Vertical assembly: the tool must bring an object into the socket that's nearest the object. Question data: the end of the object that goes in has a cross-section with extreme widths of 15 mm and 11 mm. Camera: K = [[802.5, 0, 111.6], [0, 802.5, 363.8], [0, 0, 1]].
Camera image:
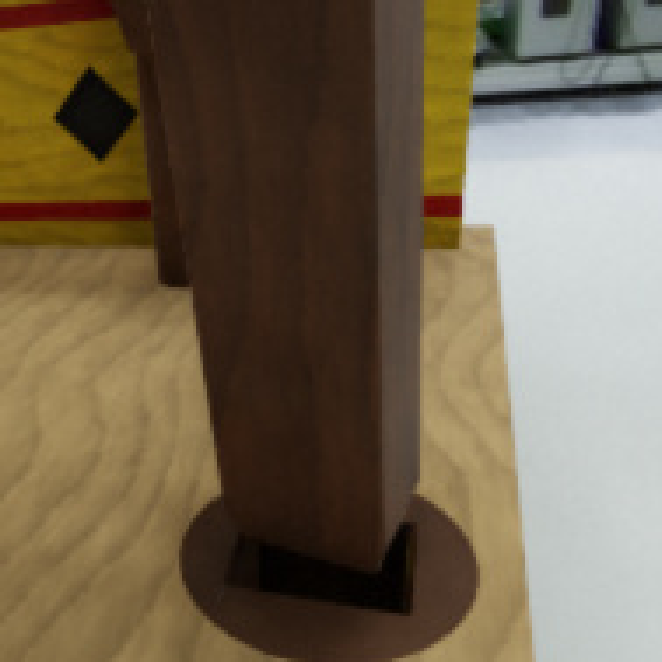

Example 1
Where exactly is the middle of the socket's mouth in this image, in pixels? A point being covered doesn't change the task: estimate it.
(322, 553)
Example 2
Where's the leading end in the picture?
(323, 526)
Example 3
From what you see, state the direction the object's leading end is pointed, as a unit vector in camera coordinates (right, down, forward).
[0.19, 0.84, 0.51]
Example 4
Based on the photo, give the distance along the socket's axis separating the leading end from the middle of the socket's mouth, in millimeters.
3.4 mm
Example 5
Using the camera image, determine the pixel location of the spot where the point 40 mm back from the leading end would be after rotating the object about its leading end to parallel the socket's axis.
(320, 93)
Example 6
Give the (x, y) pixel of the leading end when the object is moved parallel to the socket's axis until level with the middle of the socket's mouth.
(323, 553)
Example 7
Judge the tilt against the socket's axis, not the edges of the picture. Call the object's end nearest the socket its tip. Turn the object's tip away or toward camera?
toward
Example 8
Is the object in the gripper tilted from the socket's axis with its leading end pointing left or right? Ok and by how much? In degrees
right, 3 degrees
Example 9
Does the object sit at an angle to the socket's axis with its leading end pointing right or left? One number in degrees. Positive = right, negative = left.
3
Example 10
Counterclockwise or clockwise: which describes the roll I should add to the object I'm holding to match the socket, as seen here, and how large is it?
Counterclockwise, 12°.
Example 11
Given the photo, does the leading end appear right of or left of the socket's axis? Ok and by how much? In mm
right, 0.1 mm
